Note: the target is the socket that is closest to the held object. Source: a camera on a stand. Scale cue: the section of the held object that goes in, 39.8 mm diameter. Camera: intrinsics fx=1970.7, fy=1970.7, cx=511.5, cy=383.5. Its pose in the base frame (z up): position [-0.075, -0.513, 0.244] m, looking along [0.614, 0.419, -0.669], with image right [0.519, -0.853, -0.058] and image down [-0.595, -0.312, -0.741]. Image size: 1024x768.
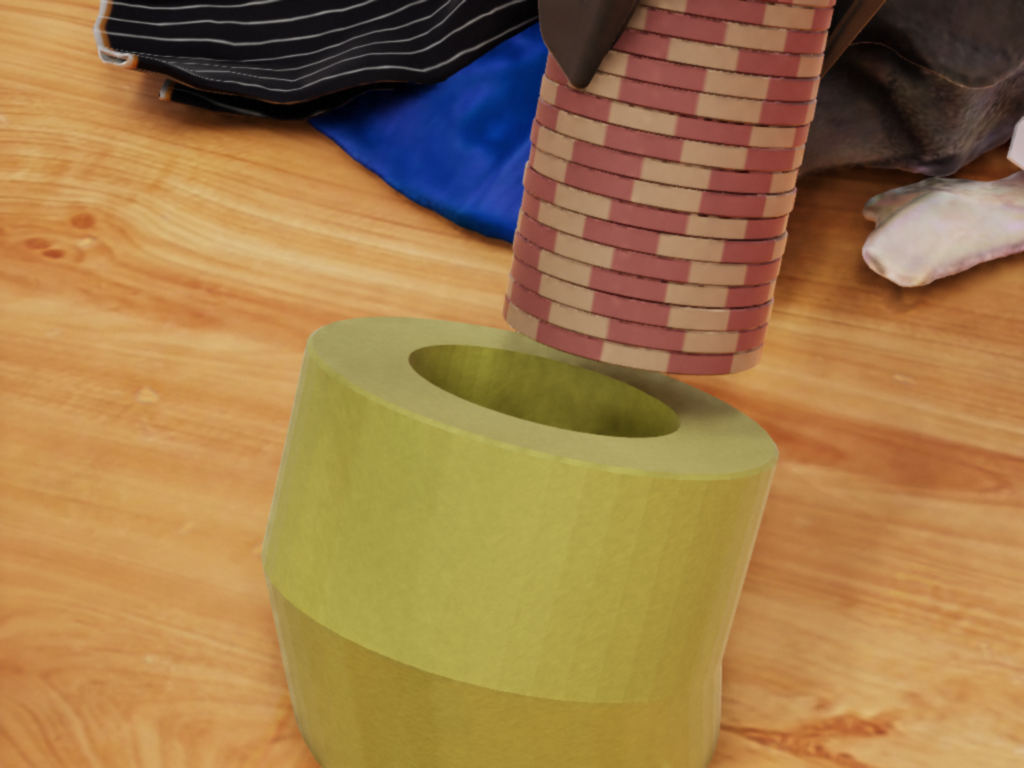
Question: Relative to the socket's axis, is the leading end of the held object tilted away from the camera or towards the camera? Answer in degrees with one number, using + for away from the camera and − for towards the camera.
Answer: 2
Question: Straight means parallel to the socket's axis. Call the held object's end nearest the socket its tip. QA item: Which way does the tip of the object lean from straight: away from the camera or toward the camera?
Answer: The tip leans 2° away from the camera.
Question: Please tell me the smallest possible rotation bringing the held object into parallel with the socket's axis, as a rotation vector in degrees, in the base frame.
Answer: [2, 4, -1]
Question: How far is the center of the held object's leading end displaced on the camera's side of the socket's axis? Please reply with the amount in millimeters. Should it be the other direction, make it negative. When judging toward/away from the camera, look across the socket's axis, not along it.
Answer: -9.6
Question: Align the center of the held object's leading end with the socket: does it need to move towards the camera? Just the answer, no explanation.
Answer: yes
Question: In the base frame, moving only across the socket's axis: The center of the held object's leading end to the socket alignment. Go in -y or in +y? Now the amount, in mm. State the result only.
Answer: +y, 5.8 mm
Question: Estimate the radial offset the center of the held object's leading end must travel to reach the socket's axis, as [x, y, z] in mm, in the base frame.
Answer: [-10.9, 5.8, 7.0]
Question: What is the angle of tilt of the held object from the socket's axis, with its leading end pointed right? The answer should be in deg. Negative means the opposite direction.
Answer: 4
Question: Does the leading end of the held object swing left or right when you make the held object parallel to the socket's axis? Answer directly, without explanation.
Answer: left
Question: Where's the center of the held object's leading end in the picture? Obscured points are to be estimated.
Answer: (631, 335)
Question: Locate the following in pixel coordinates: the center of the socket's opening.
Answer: (544, 389)
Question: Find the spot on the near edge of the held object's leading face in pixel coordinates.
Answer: (625, 368)
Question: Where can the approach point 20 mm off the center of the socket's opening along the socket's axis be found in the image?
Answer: (577, 258)
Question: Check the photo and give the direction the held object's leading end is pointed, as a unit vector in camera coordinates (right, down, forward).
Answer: [-0.16, 0.95, 0.27]
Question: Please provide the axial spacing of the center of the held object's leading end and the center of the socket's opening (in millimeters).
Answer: 9.0 mm
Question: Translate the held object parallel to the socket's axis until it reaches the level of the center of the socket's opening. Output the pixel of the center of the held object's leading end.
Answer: (616, 392)
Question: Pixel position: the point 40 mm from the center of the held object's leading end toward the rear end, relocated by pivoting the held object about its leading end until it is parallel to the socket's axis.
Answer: (698, 74)
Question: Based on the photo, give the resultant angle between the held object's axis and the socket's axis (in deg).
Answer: 4°
